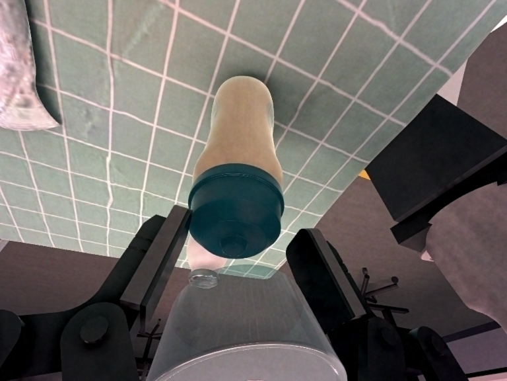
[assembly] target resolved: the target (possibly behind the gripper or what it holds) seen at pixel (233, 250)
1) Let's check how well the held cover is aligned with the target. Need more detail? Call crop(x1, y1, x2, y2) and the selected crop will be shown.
crop(120, 151, 350, 381)
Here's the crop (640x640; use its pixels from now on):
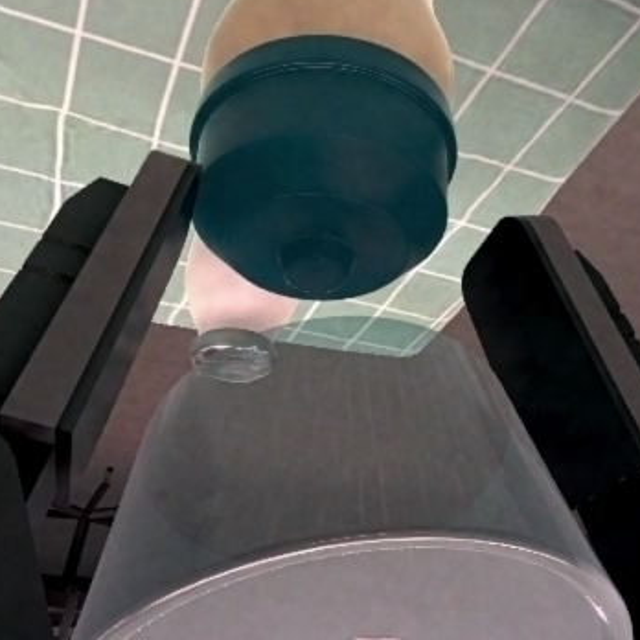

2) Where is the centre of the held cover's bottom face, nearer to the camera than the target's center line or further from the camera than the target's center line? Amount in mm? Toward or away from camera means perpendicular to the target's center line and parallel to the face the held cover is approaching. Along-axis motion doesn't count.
further, 2 mm

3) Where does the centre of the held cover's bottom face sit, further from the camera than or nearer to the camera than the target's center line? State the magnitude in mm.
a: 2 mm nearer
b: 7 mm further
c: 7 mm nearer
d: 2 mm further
d

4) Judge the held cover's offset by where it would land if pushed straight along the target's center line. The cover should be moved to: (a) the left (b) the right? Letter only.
a

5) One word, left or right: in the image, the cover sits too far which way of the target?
right

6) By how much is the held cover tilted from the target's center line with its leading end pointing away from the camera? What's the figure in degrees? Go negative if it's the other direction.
19
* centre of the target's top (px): (316, 277)
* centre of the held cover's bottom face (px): (332, 456)
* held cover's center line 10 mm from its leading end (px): (339, 535)
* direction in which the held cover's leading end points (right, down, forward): [-0.13, -0.43, 0.89]
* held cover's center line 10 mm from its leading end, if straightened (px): (329, 548)
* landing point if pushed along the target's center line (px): (338, 286)
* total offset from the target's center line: 4 mm
